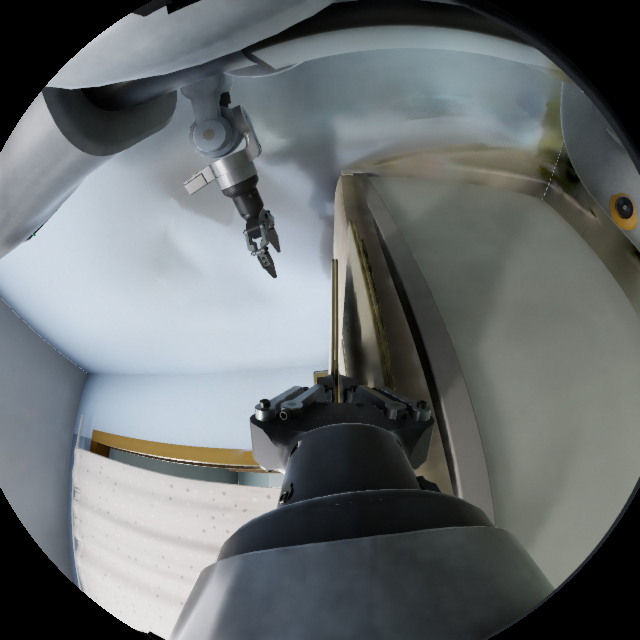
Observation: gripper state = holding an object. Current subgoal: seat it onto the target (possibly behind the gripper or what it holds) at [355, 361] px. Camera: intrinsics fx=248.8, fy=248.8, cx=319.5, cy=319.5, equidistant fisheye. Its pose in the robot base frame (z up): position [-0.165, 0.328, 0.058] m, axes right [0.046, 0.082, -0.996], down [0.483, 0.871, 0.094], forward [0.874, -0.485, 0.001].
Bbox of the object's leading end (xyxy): [331, 258, 338, 428]
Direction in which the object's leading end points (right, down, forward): [1.00, 0.02, -0.03]
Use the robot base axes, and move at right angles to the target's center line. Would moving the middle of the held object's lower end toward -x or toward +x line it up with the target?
-x
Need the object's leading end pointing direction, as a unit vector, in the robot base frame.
[0.03, 0.11, -0.99]
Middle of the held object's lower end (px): (334, 361)
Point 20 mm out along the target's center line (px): (339, 362)
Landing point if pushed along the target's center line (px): (353, 359)
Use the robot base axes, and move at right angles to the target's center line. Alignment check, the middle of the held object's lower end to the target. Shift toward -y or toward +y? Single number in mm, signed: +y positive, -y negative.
7.7
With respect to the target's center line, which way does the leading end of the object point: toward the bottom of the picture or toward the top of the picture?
Down
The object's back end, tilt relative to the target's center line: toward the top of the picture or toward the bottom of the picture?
Up
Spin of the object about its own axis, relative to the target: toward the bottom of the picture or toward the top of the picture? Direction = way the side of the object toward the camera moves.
Down
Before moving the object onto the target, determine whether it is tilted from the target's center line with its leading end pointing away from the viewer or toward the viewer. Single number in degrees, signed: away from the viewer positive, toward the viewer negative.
0
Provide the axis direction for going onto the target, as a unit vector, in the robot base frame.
[0.00, 0.00, -1.00]
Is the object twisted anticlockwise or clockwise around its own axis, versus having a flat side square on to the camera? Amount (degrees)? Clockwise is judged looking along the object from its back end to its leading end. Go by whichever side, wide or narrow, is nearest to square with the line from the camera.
Anticlockwise, 16°
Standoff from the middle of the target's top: 25.0 mm
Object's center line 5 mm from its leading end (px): (331, 361)
